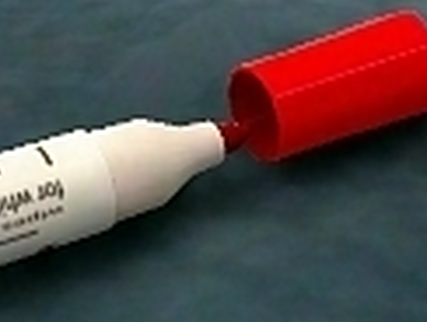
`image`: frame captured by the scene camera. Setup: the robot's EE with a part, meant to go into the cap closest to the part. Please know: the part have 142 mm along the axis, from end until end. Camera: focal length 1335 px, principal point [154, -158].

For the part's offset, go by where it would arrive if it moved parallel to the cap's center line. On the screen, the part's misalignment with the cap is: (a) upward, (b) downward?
(b) downward

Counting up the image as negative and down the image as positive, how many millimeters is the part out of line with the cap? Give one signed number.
+2.2 mm
